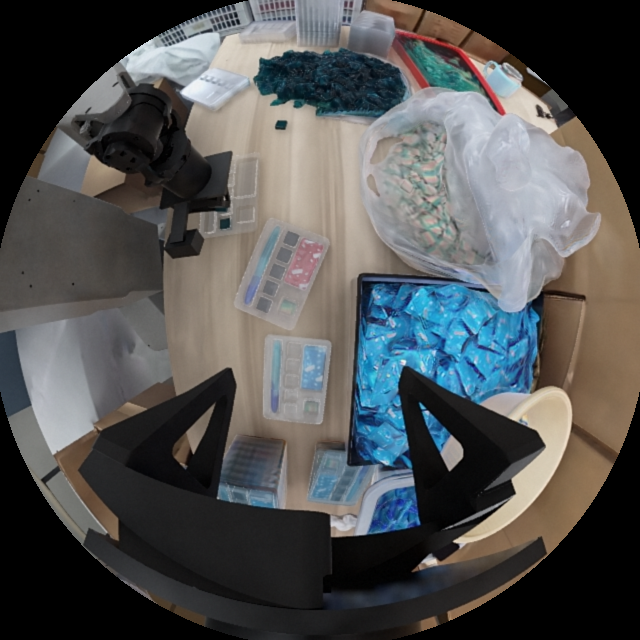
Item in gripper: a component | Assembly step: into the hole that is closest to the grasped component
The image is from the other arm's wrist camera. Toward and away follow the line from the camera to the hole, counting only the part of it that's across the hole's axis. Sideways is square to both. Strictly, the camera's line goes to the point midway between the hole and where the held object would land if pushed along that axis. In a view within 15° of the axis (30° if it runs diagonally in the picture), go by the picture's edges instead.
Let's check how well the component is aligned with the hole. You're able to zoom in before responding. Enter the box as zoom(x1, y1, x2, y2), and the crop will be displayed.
zoom(170, 150, 270, 250)
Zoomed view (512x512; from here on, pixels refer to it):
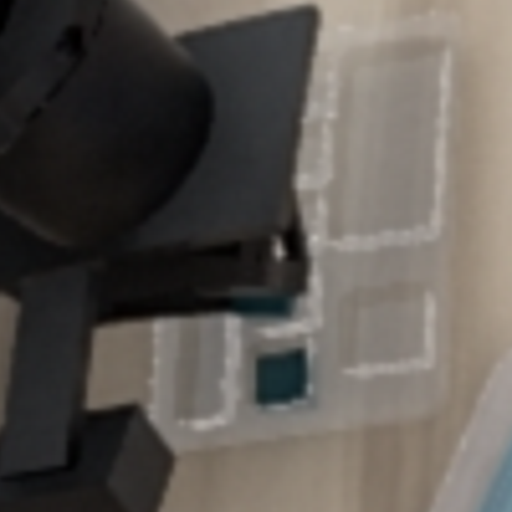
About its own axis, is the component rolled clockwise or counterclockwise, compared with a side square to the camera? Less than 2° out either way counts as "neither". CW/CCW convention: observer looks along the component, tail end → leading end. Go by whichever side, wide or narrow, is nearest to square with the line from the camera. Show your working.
Across its leading end, its midline runs from [266, 322] to [279, 264]
Square to the camera, that would run from [253, 318] to [292, 268]
So it's rolled about 30° counterclockwise
Final answer: Counterclockwise
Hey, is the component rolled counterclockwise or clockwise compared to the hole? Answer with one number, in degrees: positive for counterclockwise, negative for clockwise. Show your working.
Across its leading end, its midline runs from [266, 322] to [279, 264]
Matched to the hole, that would run from [271, 322] to [274, 265]
So it's rolled about 11° clockwise
Final answer: -11
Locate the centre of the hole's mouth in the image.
[280, 293]
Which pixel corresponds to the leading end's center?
[272, 293]
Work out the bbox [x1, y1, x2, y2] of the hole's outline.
[247, 256, 314, 331]
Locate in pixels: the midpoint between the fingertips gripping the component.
[274, 285]
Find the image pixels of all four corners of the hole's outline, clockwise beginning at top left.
[252, 266], [314, 256], [310, 321], [247, 331]
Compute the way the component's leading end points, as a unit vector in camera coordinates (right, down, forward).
[-0.01, -0.17, 0.98]
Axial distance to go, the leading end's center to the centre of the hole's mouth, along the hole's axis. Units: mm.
Unclear at this size: about 0 to 27 mm. A closer look would settle it.
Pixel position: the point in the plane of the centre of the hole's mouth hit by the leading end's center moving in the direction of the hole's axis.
[273, 294]
